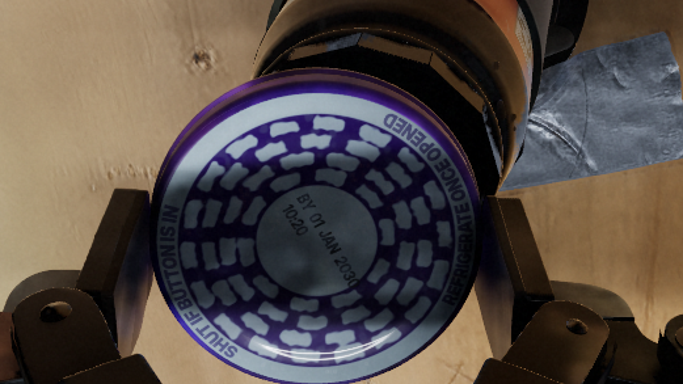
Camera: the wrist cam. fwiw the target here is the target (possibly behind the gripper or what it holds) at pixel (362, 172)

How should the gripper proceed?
Swing the gripped lid's rear end 10° left and 11° to the far side, pivoting on its leading end. Shift the gripped lid 5.1 mm right and 1.8 mm to the near side. Then slide it straight on.
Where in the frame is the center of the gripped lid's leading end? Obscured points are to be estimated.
(316, 225)
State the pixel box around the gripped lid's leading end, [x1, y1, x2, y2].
[150, 66, 480, 368]
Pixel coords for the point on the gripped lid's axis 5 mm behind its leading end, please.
(316, 236)
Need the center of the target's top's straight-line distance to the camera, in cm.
22.3 cm
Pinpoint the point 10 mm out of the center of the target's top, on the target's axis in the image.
(354, 194)
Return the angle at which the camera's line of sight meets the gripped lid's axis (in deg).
24°
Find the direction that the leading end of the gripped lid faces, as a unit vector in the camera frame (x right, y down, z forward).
[-0.03, -0.33, 0.94]
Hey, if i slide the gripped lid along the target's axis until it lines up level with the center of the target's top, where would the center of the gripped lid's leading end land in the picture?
(338, 170)
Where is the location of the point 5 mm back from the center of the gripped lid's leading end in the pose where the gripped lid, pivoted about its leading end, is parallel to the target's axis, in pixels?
(311, 239)
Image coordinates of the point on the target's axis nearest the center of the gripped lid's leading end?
(342, 228)
